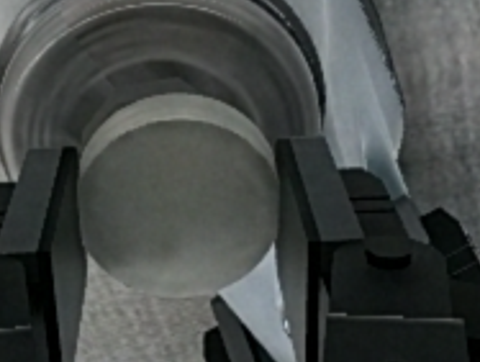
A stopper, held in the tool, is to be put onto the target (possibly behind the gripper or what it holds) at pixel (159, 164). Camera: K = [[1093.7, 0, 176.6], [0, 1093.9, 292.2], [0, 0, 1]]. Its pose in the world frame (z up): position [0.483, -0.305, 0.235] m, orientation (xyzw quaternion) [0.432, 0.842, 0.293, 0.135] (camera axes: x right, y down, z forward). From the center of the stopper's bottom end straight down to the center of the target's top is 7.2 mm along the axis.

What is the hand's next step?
Tilt the stopper's rear end 3.3 deg to the far side, pivoting on its leading end. Shift the stopper 3 mm left. Then push it straight on.
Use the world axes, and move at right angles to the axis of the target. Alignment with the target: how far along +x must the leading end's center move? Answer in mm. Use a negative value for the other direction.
+2
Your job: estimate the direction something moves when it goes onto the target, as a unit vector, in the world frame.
[0.00, 0.00, -1.00]
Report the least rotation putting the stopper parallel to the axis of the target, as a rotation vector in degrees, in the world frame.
[-2, 2, 0]
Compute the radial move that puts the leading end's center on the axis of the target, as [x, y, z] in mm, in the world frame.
[2.0, -1.9, 0.0]
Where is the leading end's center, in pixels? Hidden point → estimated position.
(177, 186)
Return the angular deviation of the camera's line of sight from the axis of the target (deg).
30.9
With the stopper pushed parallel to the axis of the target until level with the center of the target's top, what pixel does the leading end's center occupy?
(176, 162)
